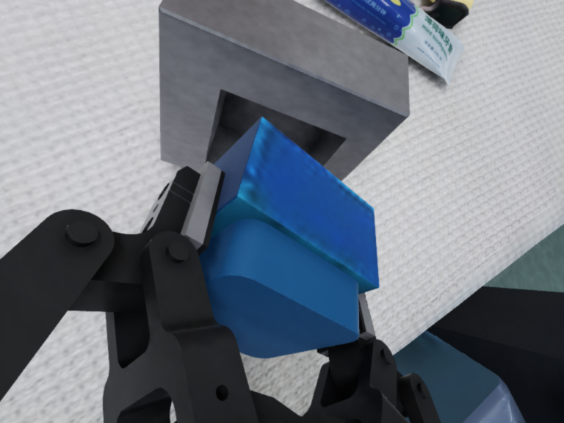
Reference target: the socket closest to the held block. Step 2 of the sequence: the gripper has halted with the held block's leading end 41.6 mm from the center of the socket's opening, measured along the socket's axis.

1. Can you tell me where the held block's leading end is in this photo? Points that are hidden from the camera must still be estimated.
x=272, y=202
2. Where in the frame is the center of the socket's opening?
x=266, y=153
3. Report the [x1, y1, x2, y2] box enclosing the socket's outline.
[204, 88, 346, 196]
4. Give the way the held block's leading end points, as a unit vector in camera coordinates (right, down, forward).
[0.14, -0.76, 0.64]
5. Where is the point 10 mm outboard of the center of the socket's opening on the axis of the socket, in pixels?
x=263, y=167
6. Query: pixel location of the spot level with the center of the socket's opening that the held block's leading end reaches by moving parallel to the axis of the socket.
x=287, y=133
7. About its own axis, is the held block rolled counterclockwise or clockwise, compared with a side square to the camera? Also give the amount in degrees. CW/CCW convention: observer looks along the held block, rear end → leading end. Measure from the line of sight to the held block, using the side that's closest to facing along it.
Clockwise, 32.0 degrees
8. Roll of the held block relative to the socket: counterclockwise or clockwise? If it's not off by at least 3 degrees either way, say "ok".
Clockwise
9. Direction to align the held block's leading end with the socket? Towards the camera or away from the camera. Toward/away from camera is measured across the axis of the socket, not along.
Away
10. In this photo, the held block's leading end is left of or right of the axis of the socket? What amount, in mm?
Right, 8.3 mm
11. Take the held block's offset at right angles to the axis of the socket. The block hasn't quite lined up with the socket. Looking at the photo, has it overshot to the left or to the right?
It has overshot to the right.
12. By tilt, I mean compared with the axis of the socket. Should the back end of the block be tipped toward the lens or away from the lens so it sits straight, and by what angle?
Away from the lens, 12.2°
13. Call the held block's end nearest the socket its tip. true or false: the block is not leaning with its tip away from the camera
false
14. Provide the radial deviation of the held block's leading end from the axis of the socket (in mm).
21.7 mm
